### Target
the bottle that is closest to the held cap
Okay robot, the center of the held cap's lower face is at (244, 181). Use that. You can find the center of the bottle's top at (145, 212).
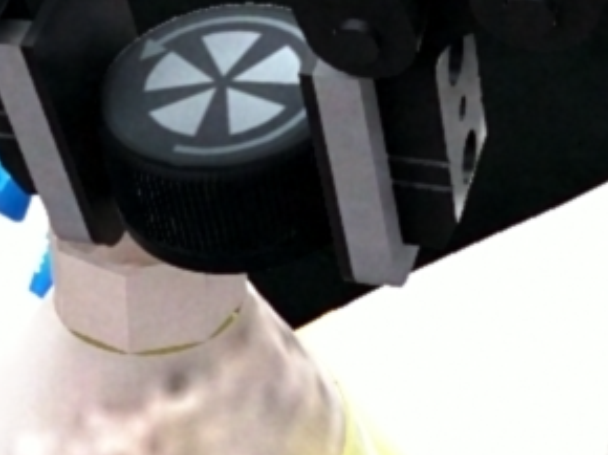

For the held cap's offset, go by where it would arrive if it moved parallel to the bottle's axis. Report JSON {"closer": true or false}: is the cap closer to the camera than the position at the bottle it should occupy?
{"closer": true}
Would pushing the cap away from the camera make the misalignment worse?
No
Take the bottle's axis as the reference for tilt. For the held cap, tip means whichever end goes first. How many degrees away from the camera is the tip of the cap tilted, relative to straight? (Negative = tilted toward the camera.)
7°
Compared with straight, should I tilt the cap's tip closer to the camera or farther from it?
Closer to the camera.
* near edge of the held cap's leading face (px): (252, 273)
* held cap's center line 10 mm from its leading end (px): (231, 120)
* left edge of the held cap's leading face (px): (117, 199)
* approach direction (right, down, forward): [0.04, 0.84, 0.55]
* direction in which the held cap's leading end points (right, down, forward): [0.20, 0.75, 0.63]
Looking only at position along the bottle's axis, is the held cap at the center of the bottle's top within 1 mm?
no
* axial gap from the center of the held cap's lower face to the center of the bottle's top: 9.1 mm
